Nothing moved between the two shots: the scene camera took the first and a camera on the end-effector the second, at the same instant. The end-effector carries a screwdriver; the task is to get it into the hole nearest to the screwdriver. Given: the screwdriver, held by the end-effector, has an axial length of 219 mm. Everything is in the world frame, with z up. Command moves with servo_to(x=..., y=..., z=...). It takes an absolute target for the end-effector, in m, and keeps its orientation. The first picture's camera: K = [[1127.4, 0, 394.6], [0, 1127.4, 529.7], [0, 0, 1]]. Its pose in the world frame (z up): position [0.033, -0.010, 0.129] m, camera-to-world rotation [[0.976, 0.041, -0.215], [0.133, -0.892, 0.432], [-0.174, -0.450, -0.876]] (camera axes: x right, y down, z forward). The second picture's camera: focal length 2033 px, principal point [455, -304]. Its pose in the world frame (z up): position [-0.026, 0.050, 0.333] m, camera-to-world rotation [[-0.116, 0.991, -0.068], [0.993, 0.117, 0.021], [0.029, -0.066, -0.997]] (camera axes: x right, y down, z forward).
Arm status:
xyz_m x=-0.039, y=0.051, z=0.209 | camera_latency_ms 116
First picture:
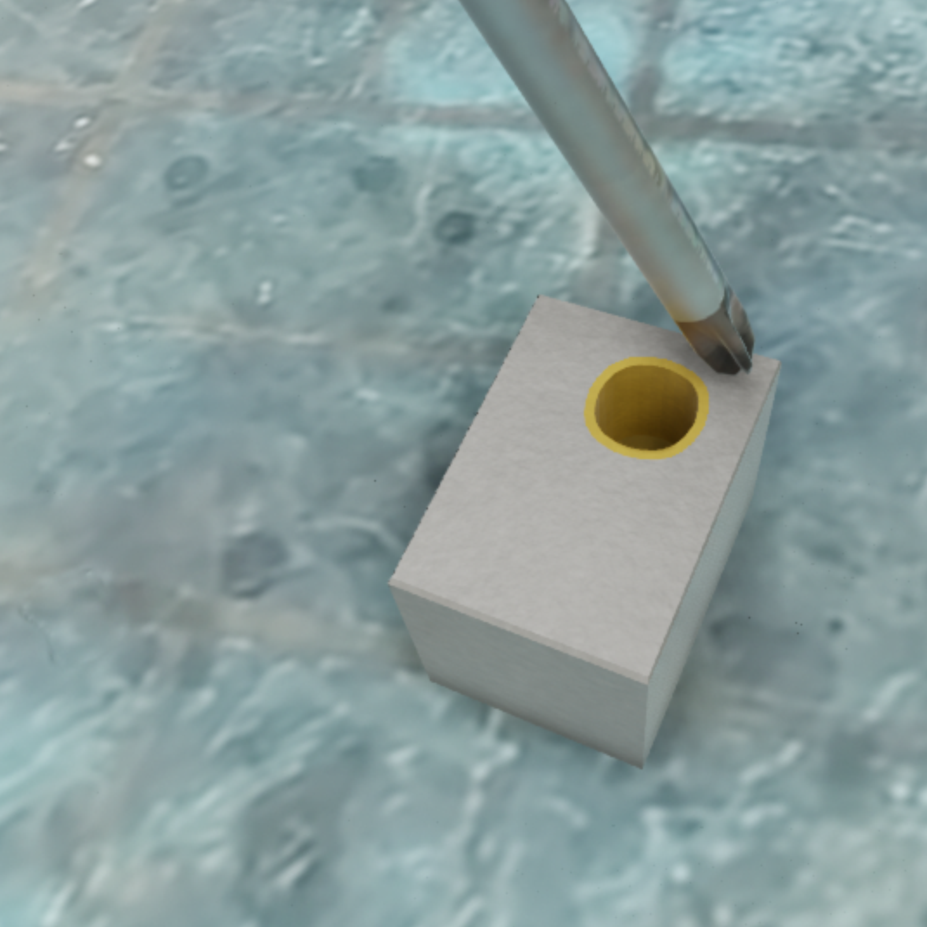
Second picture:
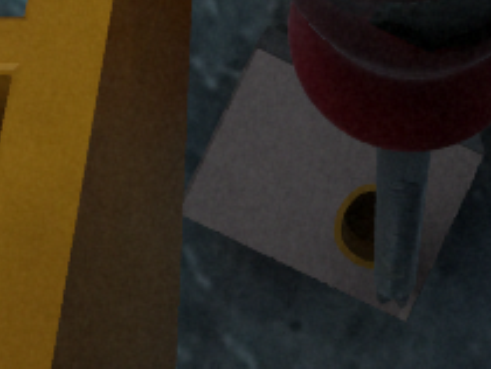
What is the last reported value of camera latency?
116 ms
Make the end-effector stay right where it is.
servo_to(x=-0.039, y=0.051, z=0.209)
